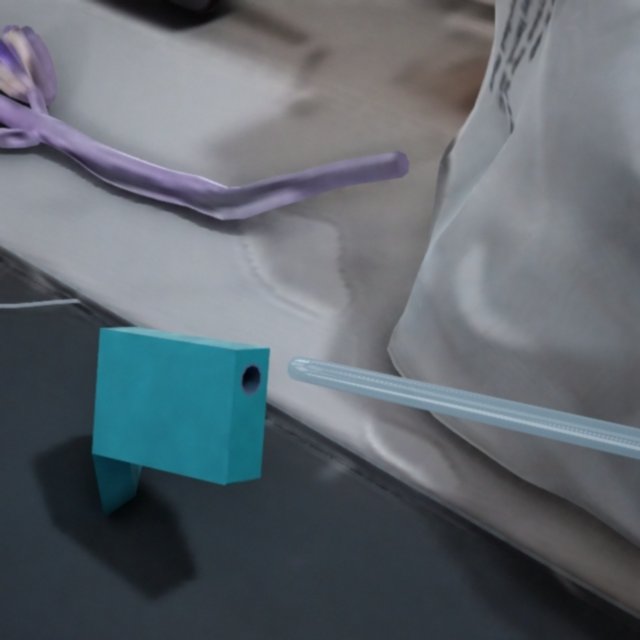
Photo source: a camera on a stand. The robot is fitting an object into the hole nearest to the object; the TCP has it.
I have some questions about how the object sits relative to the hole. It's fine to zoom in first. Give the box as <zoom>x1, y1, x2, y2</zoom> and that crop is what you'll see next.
<zoom>200, 250, 400, 450</zoom>
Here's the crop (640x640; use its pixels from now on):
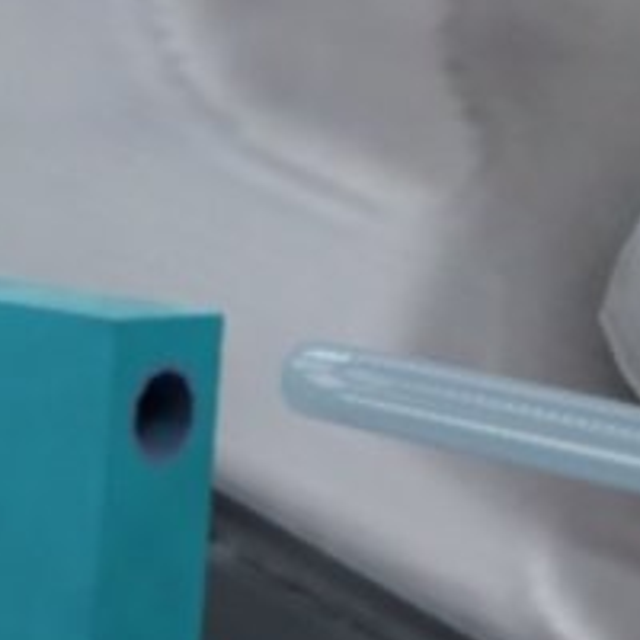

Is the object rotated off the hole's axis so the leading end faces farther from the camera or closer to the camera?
Farther

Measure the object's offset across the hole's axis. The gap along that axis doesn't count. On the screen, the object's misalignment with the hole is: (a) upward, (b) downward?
(a) upward

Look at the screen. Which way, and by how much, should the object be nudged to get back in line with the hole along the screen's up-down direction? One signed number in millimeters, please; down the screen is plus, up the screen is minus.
+5.5 mm

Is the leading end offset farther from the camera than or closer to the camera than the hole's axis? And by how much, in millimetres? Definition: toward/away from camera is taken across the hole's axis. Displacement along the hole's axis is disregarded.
Closer, 2.2 mm

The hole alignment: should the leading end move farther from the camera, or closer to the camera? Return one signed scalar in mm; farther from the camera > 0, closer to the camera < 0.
2.2

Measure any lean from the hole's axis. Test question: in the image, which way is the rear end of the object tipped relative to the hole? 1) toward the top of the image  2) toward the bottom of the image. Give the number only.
2
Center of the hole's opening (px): (164,414)
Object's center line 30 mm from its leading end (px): (566,433)
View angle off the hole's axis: 51.8 degrees
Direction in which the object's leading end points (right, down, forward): [-0.77, -0.15, 0.62]
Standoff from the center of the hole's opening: 14.3 mm
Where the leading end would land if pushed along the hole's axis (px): (159,351)
